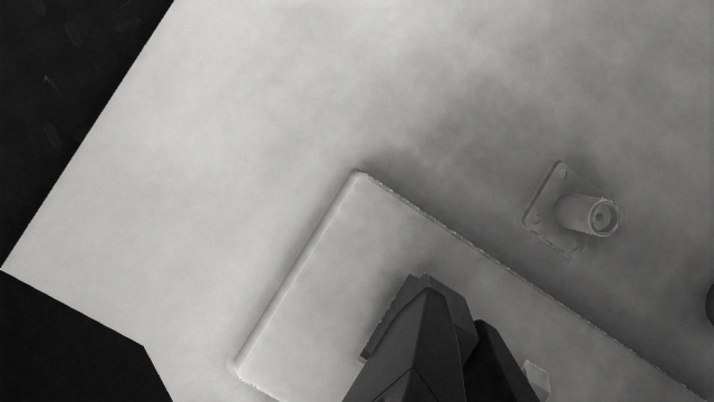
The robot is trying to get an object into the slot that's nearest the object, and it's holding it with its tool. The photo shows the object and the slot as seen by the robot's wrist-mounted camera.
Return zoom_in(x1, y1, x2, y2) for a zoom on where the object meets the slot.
zoom_in(250, 170, 470, 390)
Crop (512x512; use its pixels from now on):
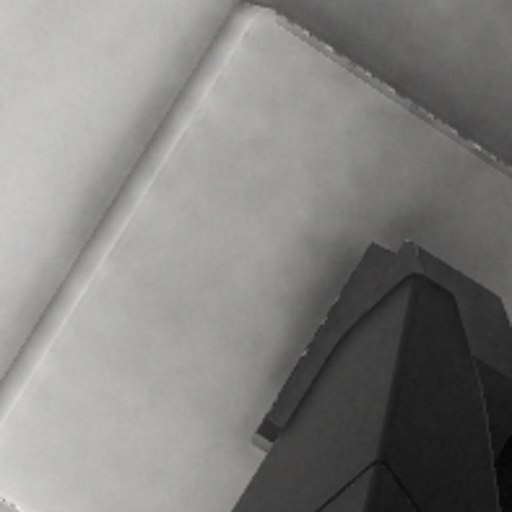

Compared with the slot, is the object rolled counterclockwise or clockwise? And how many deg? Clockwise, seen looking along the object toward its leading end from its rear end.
Counterclockwise, 1°

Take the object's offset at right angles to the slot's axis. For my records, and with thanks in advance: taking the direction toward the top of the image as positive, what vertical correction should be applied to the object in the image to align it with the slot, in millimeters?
-2.9 mm

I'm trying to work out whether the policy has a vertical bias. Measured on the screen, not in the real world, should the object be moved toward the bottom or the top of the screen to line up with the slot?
Bottom
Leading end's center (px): [348, 346]
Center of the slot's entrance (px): [338, 369]
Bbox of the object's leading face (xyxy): [267, 241, 428, 450]
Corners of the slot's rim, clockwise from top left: [360, 260], [423, 300], [315, 478], [251, 440]
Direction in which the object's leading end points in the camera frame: [-0.30, -0.10, 0.95]
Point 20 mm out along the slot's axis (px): [420, 428]
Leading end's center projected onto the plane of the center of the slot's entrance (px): [338, 339]
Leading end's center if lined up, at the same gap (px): [348, 377]
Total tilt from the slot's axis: 0°
